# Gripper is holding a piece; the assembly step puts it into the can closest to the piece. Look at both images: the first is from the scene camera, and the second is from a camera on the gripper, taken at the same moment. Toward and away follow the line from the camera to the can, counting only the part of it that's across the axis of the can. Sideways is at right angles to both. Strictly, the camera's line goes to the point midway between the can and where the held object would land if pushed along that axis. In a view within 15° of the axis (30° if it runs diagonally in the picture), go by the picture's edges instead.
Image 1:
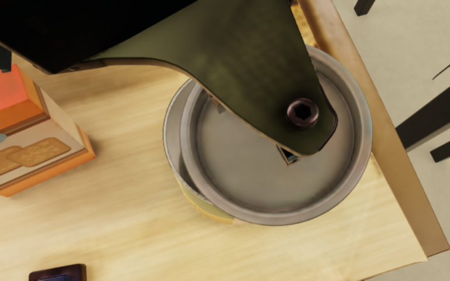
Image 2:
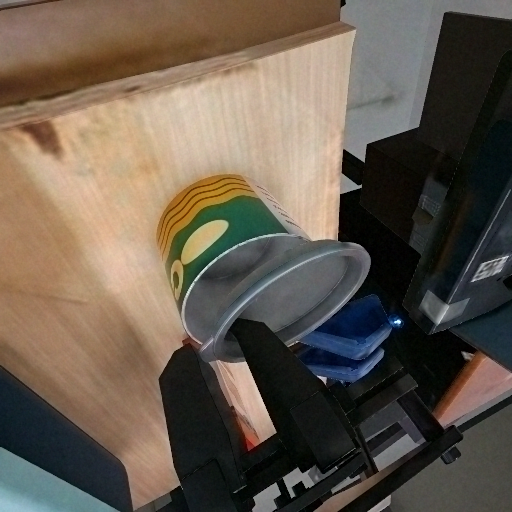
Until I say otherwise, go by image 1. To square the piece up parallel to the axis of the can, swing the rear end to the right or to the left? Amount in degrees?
8° right

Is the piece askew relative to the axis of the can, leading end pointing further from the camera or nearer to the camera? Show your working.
Leading end at (272, 133)
10 mm back along its center line: (271, 127)
If it were straight, that would be at (277, 123)
The difference has a component of 4.8 px nearer to the camera
At about 2.67 px/mm, that's 4.8 / 2.67 = 1.8 mm
Its rear end leans asin(1.8 / 10) = 10° that way, so its leading end points further from the camera
Answer: further

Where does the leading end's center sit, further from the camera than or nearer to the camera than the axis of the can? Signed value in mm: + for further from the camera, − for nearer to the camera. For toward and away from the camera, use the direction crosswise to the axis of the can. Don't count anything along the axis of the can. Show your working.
Image 1: leading end at (272, 133), can at (243, 130)
Image 2: leading end at (283, 293), can at (258, 298)
Let g be the gap along the axis, d the offset away from image 1's camera, and s the offset to the right in image 1
s ≈ 11.1 mm
In image 1 it looks 0.9 mm out along the axis: 0.37 g + 0.92 d - 0.1 s = 0.9
In image 2 it looks 3.5 mm out along the axis: 0.79 g - 0.46 d - 0.41 s = 3.5
Solving: g = 9.3 mm, d = -1.6 mm
Answer: -1.6
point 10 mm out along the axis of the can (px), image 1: (245, 120)
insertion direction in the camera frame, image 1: [-0.02, 0.33, 0.94]
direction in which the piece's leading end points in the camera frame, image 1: [0.16, 0.20, 0.97]
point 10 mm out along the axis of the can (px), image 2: (268, 315)
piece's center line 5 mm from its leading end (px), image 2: (290, 303)
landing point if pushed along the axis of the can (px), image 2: (273, 277)
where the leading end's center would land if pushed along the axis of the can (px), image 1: (269, 141)
